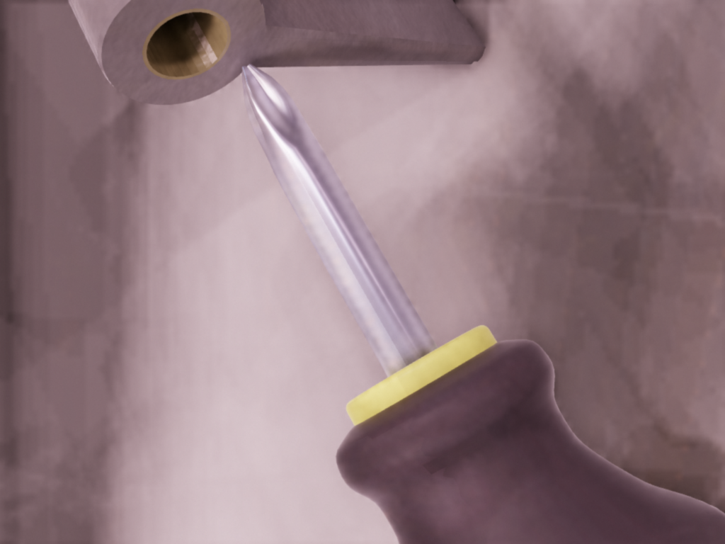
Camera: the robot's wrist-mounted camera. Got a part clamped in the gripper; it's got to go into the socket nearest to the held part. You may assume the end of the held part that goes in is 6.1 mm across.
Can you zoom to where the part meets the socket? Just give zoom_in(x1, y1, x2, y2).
zoom_in(100, 0, 420, 320)
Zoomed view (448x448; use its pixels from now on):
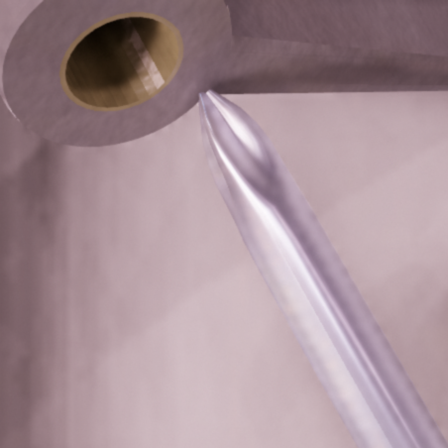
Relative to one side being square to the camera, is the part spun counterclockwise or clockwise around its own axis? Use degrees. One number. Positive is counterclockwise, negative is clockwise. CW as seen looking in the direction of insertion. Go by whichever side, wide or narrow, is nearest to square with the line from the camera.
-20.6
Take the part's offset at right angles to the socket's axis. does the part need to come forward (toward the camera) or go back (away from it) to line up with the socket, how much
forward, 6.7 mm
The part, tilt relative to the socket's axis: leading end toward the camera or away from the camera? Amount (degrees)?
3.3° toward
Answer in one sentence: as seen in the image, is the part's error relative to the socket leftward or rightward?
Its error is rightward.
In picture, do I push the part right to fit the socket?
No
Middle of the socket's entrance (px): (123, 64)
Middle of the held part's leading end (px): (205, 95)
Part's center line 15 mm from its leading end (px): (289, 244)
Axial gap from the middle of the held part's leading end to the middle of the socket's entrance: 0.8 mm
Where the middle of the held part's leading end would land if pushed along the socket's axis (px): (201, 88)
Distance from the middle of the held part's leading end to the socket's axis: 8.0 mm
